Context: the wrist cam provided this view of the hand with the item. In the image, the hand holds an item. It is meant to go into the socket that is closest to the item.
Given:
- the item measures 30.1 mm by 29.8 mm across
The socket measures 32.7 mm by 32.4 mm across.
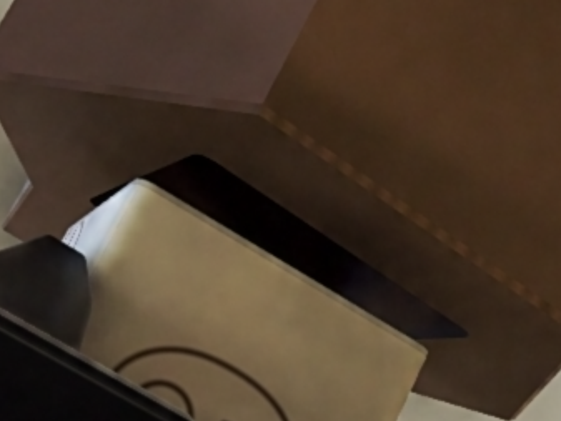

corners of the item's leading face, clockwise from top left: (66, 228), (140, 174), (435, 351), (301, 364)
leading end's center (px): (232, 283)
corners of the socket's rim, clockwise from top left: (85, 200), (199, 151), (477, 337), (311, 343)
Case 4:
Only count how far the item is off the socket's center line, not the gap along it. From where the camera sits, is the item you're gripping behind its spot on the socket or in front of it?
In front
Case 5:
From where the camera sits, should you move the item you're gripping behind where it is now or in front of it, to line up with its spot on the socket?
Behind
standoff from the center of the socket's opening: 5.7 mm
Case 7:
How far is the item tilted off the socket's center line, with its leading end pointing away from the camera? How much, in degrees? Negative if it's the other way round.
-1
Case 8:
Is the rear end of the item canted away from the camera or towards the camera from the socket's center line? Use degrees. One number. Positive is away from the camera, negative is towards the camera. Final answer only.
1
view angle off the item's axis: 76 deg
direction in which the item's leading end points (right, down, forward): [0.45, -0.87, 0.20]
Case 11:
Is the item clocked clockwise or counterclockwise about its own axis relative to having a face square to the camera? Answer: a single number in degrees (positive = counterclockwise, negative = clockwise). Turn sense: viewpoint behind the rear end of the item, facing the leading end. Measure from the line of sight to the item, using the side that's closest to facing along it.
-14
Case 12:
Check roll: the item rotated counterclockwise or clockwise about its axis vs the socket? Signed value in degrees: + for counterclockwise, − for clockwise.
6
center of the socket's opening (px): (264, 263)
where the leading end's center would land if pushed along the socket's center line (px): (258, 233)
